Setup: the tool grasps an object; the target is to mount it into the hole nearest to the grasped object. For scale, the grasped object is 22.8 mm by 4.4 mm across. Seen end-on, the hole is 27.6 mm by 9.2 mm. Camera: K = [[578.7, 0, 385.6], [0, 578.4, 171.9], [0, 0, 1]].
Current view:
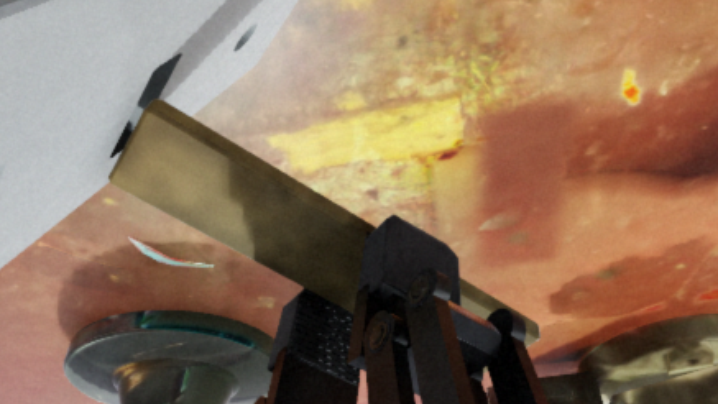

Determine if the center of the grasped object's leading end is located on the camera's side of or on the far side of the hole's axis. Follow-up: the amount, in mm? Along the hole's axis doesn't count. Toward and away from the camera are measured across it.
3 mm to the camera's side
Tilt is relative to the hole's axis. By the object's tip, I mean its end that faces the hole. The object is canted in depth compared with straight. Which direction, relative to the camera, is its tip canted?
Toward the camera
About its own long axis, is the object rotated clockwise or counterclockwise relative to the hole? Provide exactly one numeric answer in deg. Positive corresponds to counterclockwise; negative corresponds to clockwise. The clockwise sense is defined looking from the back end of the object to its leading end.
-3
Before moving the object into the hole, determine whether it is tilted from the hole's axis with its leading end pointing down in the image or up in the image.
down
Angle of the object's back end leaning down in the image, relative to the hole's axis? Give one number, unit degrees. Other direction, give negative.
-8
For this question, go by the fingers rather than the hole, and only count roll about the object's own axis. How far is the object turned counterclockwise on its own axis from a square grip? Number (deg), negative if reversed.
-2
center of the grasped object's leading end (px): (129, 140)
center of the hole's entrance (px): (144, 107)
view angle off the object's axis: 85°
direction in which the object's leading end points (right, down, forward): [-0.81, -0.51, -0.30]
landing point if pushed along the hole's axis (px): (117, 130)
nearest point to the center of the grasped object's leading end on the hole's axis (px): (155, 116)
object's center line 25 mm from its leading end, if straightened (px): (235, 221)
